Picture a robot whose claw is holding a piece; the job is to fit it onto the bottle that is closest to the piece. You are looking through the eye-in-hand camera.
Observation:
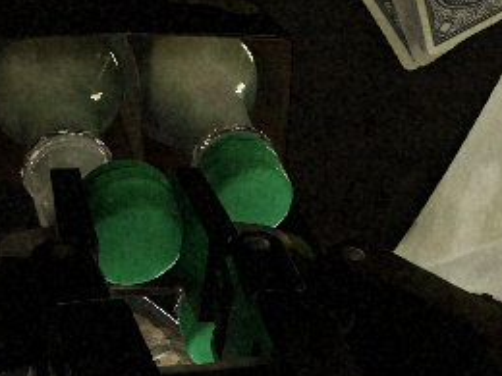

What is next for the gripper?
Shift the piece 13 mm left and 7 mm away from the camera. Then guide it straight on.
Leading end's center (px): [121, 200]
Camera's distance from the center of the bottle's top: 19.1 cm
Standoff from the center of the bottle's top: 10 mm
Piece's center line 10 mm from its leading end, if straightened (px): [127, 225]
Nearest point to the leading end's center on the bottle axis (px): [76, 230]
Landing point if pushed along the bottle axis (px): [115, 177]
